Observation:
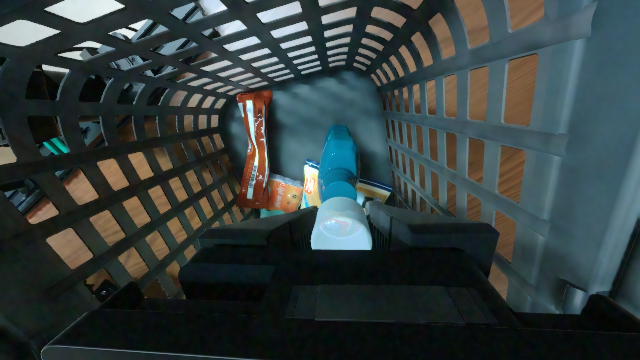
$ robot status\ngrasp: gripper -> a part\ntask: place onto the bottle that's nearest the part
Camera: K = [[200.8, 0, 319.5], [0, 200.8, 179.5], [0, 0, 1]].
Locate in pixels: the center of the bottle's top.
(339, 197)

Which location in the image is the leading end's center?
(340, 218)

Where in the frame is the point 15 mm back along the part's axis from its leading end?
(340, 232)

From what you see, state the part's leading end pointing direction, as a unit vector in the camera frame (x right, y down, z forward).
[0.08, -0.37, 0.93]

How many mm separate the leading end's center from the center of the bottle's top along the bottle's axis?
20 mm

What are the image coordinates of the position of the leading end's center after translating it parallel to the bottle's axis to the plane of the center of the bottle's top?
(339, 203)

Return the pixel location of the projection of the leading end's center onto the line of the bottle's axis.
(340, 211)

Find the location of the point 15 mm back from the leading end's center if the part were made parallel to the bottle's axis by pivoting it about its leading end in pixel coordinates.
(341, 232)

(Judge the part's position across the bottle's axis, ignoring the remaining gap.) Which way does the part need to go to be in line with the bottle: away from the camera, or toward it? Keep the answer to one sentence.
It needs to go toward the camera.

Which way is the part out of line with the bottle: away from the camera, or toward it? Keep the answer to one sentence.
It is out of line away from the camera.
